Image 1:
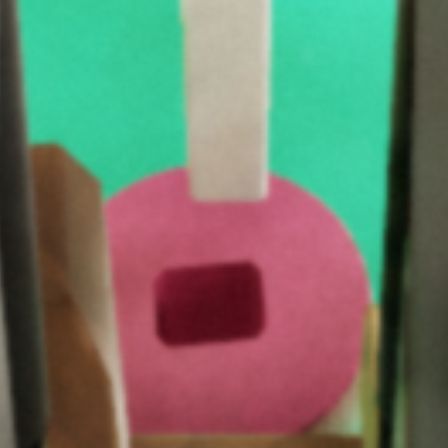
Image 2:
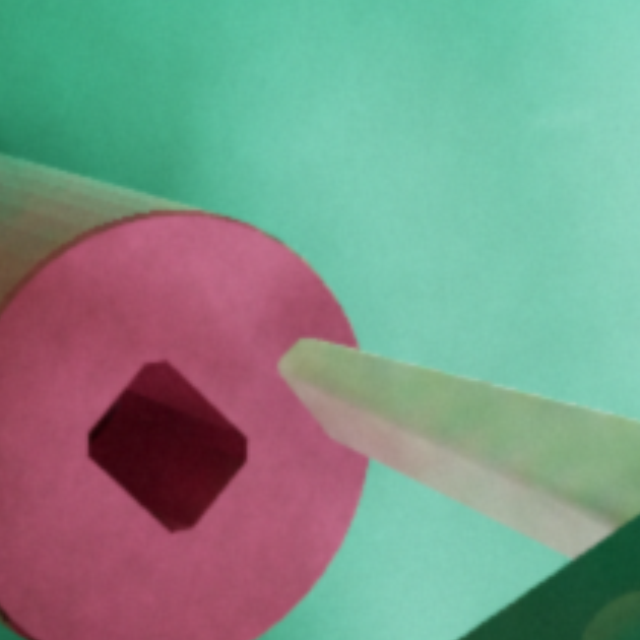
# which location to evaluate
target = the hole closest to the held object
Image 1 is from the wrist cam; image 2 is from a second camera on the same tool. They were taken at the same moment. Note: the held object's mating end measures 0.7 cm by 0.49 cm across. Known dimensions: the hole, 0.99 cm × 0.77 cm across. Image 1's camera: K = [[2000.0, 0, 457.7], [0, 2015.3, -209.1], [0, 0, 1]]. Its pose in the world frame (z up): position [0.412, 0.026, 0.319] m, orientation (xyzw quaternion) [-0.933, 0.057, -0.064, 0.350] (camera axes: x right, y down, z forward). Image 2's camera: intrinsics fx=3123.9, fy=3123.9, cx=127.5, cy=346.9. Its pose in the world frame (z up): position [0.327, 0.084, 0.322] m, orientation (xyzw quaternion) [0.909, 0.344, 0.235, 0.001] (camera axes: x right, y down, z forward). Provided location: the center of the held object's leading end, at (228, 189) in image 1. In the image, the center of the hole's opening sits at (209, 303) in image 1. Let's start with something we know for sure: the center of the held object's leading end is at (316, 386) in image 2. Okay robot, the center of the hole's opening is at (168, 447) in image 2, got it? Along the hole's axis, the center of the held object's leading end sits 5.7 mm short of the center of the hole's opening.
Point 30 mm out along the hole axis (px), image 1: (205, 125)
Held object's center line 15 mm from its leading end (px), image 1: (227, 99)
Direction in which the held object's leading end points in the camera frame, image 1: [-0.08, 0.66, 0.75]
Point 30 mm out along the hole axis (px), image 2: (413, 554)
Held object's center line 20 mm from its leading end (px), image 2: (489, 449)
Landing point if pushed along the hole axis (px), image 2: (273, 370)
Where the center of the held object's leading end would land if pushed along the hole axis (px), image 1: (228, 221)
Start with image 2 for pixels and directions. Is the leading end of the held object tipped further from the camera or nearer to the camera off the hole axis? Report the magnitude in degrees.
0°
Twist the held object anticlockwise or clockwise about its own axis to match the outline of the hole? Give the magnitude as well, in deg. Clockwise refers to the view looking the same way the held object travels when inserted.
6° anticlockwise
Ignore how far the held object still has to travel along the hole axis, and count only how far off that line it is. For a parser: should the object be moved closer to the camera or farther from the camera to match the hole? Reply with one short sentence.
It should be moved closer to the camera.
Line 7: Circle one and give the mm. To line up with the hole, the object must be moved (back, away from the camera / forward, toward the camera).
Forward, toward the camera, 4.9 mm
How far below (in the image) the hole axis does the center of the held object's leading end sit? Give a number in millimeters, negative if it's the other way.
-6.9
